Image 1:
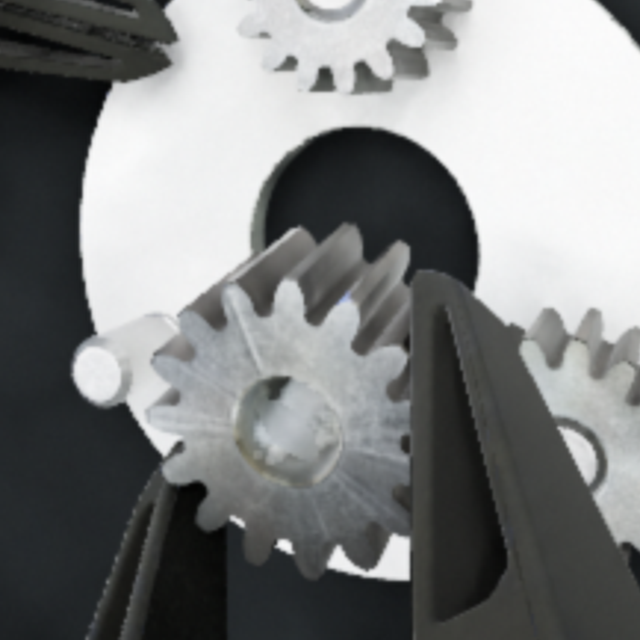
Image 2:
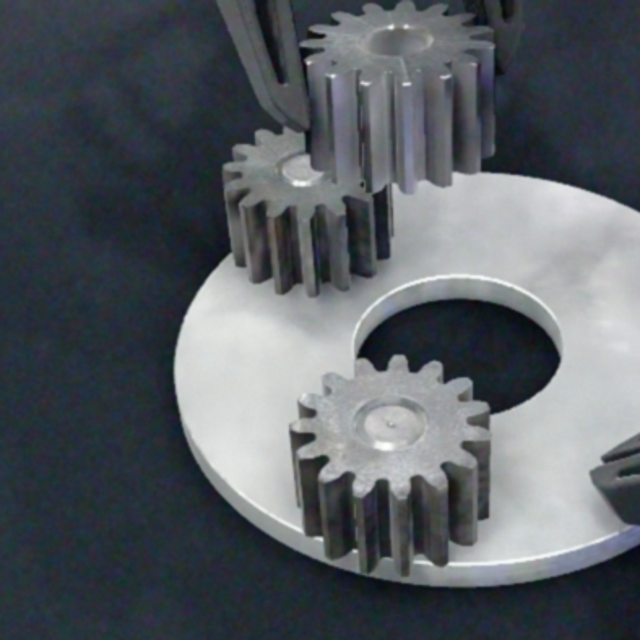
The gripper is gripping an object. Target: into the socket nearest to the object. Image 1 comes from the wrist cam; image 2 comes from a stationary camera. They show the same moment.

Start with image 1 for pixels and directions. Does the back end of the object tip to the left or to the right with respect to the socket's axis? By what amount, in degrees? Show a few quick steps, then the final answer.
Leading end at [345, 354]
20 mm back along its center line: [301, 410]
If it were straight, that would be at [297, 391]
The difference has a component of 4.0 px to the right
At about 6.76 px/mm, that's 4.0 / 6.76 = 0.6 mm
Its back end leans asin(0.6 / 20) = 2° that way, so its leading end points to the left
Final answer: 2° right
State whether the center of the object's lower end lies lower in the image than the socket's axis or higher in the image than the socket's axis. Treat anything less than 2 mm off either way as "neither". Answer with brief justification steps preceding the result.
Leading end at [345, 354], socket at [359, 247]
Gap along the axis ≈ 50.2 mm
Pushed straight in, it lands at [427, 290]
Its miss has a component of 37.2 px toward the bottom of the picture
Scale that way ≈ 4.89 px/mm
Offset = 37.2 / 4.89 = 7.6 mm
Final answer: lower
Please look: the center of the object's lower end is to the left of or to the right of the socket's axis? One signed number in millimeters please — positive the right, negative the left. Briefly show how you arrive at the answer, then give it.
Leading end at [345, 354], socket at [359, 247]
Gap along the axis ≈ 50.2 mm
Pushed straight in, it lands at [427, 290]
Its miss has a component of 68.7 px to the right
Scale that way ≈ 4.7 px/mm
Offset = 68.7 / 4.7 = 14.6 mm
Final answer: +14.6
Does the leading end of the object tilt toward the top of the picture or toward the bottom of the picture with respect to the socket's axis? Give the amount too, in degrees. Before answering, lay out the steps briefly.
Leading end at [345, 354]
20 mm back along its center line: [301, 410]
If it were straight, that would be at [297, 391]
The difference has a component of 19.3 px toward the bottom of the picture
At about 7.23 px/mm, that's 19.3 / 7.23 = 2.7 mm
Its back end leans asin(2.7 / 20) = 8° that way, so its leading end points toward the top of the picture
Final answer: 8° up
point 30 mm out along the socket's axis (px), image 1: [306, 274]
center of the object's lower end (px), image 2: [399, 148]
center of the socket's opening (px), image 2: [457, 343]
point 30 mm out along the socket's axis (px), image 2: [457, 247]
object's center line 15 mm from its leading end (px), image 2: [398, 87]
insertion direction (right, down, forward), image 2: [0.08, 0.71, 0.70]
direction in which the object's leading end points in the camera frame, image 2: [0.07, 0.80, 0.59]
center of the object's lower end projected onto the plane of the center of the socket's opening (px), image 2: [405, 315]
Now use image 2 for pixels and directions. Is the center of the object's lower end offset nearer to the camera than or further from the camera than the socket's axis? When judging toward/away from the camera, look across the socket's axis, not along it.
further
